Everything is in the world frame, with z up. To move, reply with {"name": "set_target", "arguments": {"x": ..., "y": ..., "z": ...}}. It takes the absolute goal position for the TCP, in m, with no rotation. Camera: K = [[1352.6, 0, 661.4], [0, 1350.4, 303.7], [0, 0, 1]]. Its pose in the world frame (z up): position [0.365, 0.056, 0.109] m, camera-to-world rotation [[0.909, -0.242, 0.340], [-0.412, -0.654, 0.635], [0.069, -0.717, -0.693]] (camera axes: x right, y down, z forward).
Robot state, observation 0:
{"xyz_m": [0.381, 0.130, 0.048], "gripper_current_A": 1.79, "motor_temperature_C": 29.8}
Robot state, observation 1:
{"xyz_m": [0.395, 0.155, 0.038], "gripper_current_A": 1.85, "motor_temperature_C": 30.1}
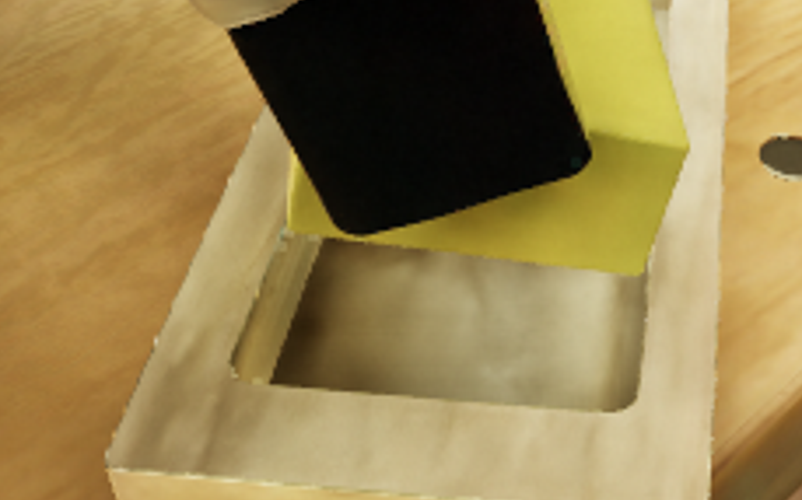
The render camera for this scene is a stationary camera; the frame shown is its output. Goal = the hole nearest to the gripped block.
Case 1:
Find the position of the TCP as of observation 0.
[0.381, 0.130, 0.048]
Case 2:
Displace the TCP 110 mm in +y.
{"name": "set_target", "arguments": {"x": 0.395, "y": 0.265, "z": 0.038}}
